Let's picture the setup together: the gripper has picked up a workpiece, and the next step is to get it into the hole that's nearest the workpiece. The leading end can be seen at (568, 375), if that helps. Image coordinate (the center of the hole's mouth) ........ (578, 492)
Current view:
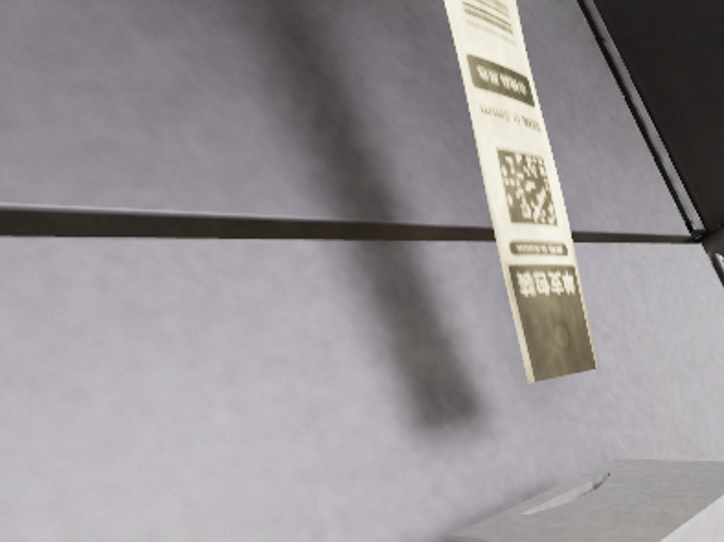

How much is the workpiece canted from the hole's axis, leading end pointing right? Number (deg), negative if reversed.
4
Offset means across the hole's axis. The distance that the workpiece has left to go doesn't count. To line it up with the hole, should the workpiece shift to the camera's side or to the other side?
the camera's side
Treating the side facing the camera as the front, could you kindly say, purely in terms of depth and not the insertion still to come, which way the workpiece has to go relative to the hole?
Toward the front
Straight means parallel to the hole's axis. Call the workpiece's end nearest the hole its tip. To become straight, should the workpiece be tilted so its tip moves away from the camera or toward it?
It should be tilted so its tip moves away from the camera.
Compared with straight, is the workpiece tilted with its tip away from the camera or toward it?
It's tilted with its tip toward the camera.
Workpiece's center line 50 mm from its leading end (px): (522, 153)
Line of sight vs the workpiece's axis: 90°
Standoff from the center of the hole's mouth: 25 mm
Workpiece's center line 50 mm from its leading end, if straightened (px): (537, 145)
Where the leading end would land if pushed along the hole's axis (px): (583, 487)
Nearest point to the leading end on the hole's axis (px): (562, 377)
